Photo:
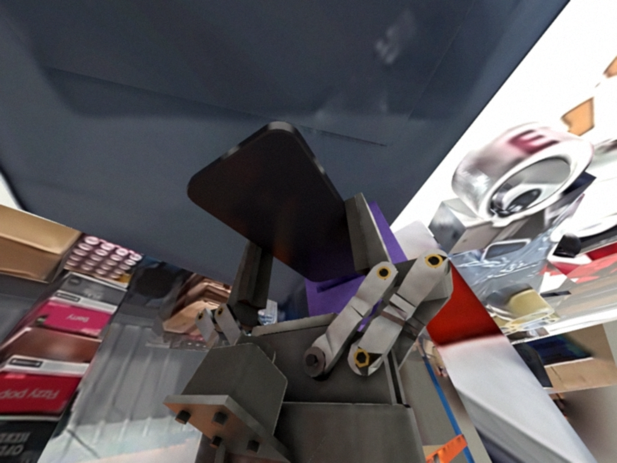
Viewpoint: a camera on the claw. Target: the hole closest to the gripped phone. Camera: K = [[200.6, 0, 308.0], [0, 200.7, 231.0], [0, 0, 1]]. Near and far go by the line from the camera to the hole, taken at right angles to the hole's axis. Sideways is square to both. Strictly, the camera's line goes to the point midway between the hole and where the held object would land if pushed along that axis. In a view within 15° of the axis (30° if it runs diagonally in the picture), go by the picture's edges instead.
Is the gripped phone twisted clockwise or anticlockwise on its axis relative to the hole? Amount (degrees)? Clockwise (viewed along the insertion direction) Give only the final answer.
Clockwise, 8°
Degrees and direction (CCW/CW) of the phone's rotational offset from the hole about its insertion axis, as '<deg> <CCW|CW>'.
8 CW
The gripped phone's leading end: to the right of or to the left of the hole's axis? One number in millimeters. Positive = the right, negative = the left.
+1.7
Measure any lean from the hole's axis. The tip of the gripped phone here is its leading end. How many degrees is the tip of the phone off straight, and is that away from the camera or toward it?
2°, away from the camera
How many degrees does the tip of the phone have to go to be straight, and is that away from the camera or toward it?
2°, toward the camera
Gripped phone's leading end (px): (345, 272)
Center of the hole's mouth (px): (347, 276)
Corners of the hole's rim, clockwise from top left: (315, 284), (380, 258), (384, 267), (317, 293)
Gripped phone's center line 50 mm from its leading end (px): (323, 251)
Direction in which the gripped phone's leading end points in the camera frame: [0.51, 0.51, 0.69]
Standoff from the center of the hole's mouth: 8.8 mm
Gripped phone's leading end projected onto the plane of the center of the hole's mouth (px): (348, 275)
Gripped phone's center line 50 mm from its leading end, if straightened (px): (323, 249)
